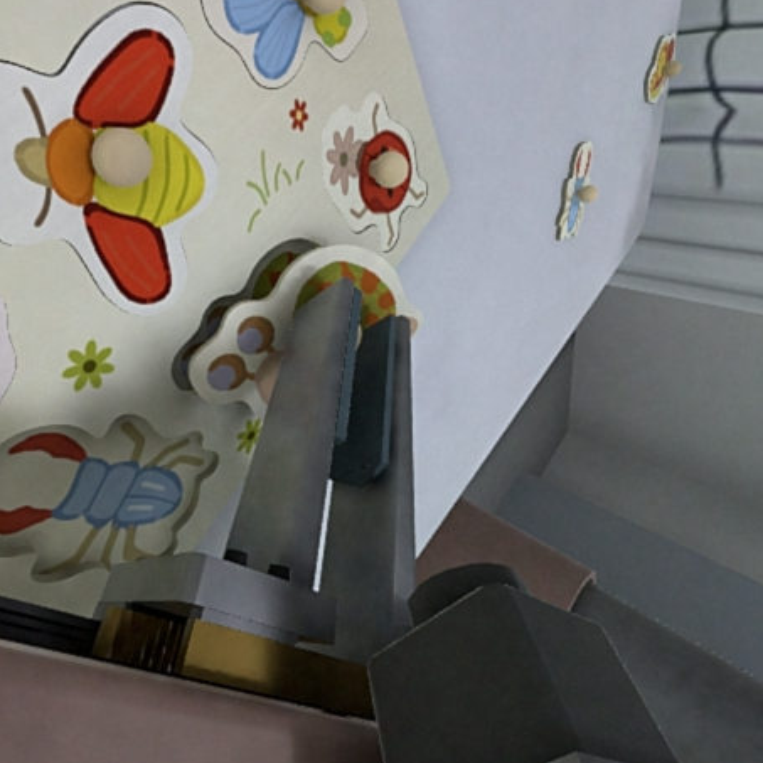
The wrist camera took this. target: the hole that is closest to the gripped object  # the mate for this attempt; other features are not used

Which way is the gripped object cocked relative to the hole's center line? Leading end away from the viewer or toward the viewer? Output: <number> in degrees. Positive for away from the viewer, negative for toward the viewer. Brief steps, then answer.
If it were straight, the gripped object would be seen about 50° from end-on
It's seen about 26° from end-on
Its back end leans 50 - 26 = 24° toward the viewer, so its leading end points away from the viewer
Final answer: +24
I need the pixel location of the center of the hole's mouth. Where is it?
(272, 329)
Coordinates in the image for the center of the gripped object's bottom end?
(310, 342)
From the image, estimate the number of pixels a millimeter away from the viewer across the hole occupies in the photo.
2.1
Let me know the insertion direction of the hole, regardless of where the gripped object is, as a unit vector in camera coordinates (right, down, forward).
[-0.69, -0.24, 0.68]
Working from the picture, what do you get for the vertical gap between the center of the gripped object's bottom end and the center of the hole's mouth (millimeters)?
17.8 mm
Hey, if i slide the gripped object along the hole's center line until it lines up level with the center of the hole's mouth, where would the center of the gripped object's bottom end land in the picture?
(272, 326)
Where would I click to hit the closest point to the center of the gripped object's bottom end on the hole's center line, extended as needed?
(310, 345)
